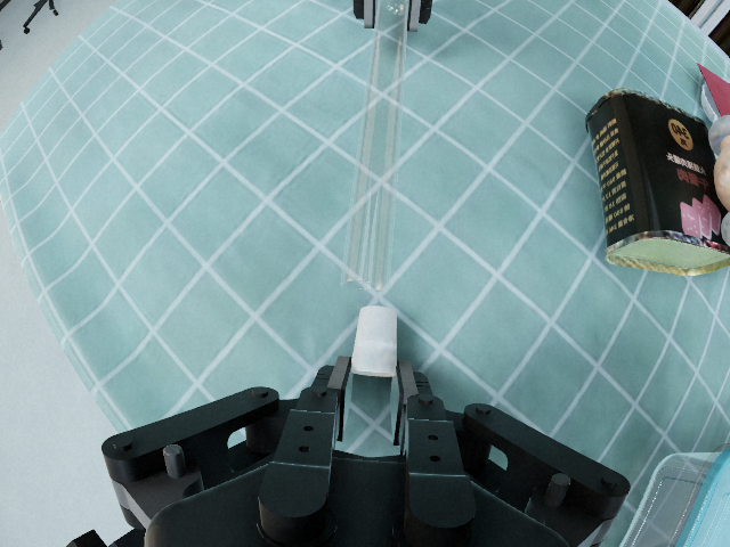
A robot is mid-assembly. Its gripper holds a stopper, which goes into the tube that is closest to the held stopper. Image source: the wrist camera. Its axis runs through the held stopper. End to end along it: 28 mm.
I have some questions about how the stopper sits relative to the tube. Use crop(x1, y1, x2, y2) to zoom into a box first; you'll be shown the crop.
crop(300, 250, 460, 410)
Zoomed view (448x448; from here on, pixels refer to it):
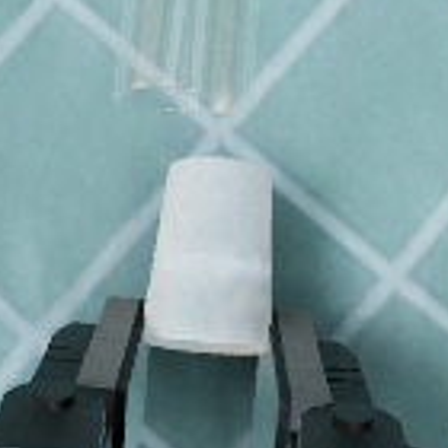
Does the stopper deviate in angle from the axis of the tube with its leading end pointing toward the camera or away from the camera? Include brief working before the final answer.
If it were straight, the stopper would be seen about 83° from end-on
It's seen about 75° from end-on
Its rear end leans 83 - 75 = 8° toward the camera, so its leading end points away from the camera
Final answer: Away
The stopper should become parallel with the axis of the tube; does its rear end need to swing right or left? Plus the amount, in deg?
0 degrees
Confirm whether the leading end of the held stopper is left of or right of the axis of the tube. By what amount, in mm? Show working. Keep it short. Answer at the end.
Leading end at (220, 169), tube at (181, 104)
Gap along the axis ≈ 7.7 mm
Pushed straight in, it lands at (224, 121)
Its miss has a component of 45.1 px right
Scale that way ≈ 6.62 px/mm
Offset = 45.1 / 6.62 = 6.8 mm
Final answer: Right, 6.8 mm
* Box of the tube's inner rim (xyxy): [119, 90, 243, 115]
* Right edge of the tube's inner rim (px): (243, 109)
